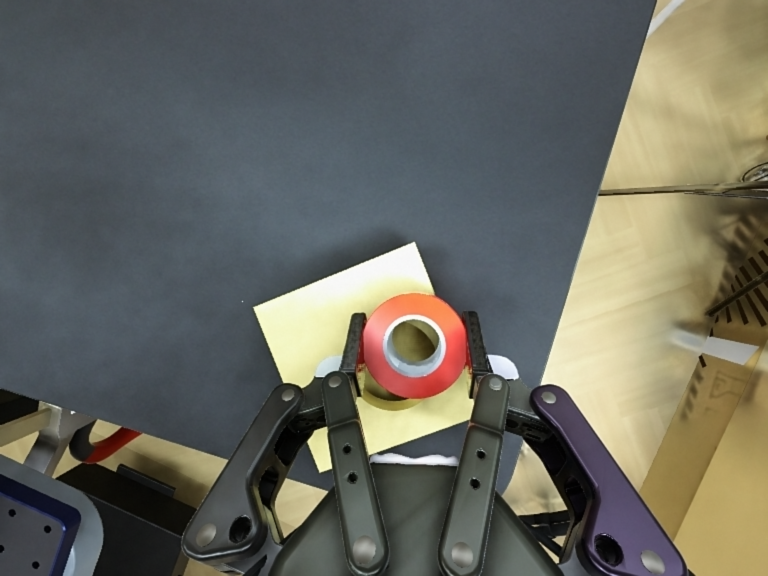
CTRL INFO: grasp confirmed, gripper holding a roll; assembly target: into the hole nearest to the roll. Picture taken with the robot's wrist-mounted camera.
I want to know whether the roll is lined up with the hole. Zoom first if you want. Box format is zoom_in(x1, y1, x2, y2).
zoom_in(290, 210, 550, 470)
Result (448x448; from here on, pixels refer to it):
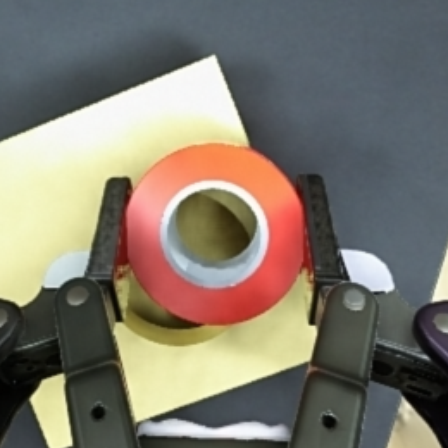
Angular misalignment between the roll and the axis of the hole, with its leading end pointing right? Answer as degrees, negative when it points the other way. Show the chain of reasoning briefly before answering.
Leading end at (216, 220)
20 mm back along its center line: (214, 231)
If it were straight, that would be at (218, 233)
The difference has a component of 4.4 px left
At about 3.48 px/mm, that's 4.4 / 3.48 = 1.3 mm
Its tail end leans asin(1.3 / 20) = 4° that way, so its leading end points right
Final answer: 4
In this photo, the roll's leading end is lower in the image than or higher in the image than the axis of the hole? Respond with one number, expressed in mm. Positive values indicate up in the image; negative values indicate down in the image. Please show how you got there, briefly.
Leading end at (216, 220), hole at (176, 268)
Gap along the axis ≈ 3.4 mm
Pushed straight in, it lands at (216, 218)
Its miss has a component of 50.6 px up in the image
Scale that way ≈ 3.0 px/mm
Offset = 50.6 / 3.0 = 16.9 mm
Final answer: 16.9
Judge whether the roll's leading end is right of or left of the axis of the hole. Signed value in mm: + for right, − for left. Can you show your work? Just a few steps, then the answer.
Leading end at (216, 220), hole at (176, 268)
Gap along the axis ≈ 3.4 mm
Pushed straight in, it lands at (216, 218)
Its miss has a component of 39.3 px right
Scale that way ≈ 3.03 px/mm
Offset = 39.3 / 3.03 = 13.0 mm
Final answer: 13.0
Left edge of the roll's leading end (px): (138, 218)
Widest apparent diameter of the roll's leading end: 161 px
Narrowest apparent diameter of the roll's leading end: 156 px
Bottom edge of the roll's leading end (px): (215, 299)
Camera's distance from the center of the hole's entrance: 19.2 cm
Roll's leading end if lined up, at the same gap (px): (176, 271)
